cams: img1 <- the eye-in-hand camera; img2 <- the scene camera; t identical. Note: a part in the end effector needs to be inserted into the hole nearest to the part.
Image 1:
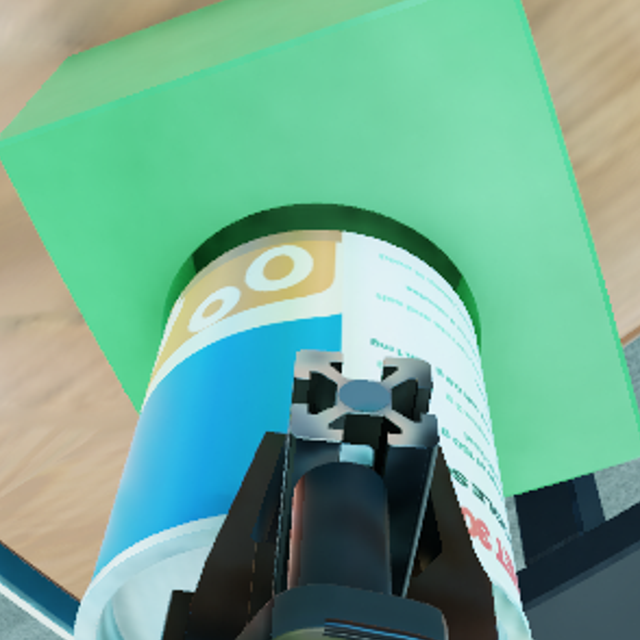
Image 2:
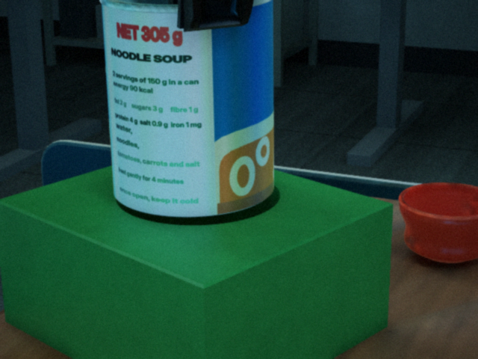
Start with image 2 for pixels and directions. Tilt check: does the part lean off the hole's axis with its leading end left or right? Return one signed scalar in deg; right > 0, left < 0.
+1

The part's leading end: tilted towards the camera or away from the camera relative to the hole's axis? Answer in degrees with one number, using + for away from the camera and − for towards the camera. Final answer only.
0

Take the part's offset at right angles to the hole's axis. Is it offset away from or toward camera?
Away

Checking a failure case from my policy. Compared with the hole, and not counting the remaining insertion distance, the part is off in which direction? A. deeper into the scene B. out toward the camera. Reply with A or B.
A
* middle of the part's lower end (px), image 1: (320, 365)
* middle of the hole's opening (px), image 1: (320, 344)
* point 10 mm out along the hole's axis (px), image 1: (318, 373)
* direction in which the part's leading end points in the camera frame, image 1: [0.02, -0.33, 0.94]
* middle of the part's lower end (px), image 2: (194, 188)
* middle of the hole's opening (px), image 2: (198, 194)
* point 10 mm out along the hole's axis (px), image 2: (197, 170)
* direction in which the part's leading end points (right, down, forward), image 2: [0.02, 0.94, 0.33]
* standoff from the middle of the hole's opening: 1.5 mm
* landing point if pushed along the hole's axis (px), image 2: (194, 191)
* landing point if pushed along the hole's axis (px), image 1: (320, 361)
